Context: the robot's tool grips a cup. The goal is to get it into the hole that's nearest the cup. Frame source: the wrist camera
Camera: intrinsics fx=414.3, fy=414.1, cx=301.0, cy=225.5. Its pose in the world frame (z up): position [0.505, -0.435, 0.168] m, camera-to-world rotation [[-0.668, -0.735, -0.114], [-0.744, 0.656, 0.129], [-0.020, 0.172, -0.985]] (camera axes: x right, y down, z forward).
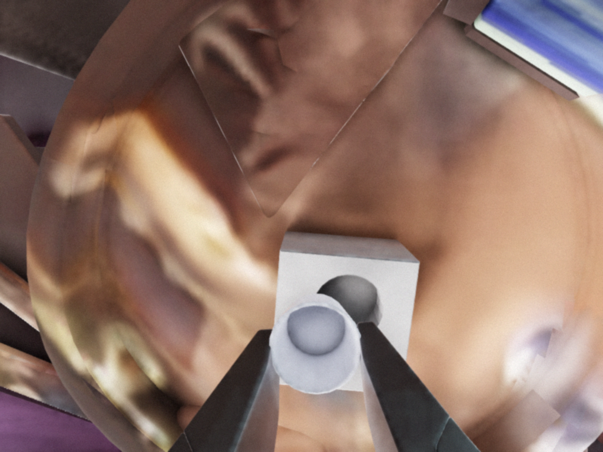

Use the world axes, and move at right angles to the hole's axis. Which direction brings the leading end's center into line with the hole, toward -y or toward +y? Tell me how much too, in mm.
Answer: 7.4 mm -y

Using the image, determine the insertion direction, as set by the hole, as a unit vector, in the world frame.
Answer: [0.00, 0.00, -1.00]

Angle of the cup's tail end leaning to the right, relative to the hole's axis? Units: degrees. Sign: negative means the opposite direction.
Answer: 0

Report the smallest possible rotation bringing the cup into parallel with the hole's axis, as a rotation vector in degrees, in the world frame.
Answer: [-4, -7, 0]

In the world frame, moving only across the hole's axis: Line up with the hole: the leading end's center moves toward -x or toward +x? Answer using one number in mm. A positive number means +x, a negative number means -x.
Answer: -6.9

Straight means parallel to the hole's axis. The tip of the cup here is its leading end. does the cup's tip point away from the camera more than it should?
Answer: yes

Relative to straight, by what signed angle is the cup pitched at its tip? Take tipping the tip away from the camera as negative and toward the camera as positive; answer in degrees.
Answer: -8°
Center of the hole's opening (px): (348, 308)
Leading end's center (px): (316, 325)
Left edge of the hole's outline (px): (312, 313)
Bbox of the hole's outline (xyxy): [312, 274, 383, 341]
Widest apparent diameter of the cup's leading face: 66 px
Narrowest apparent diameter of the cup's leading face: 64 px
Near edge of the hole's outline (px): (343, 274)
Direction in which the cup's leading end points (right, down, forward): [0.04, -0.04, 1.00]
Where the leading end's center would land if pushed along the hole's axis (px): (315, 307)
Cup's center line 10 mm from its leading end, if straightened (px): (316, 341)
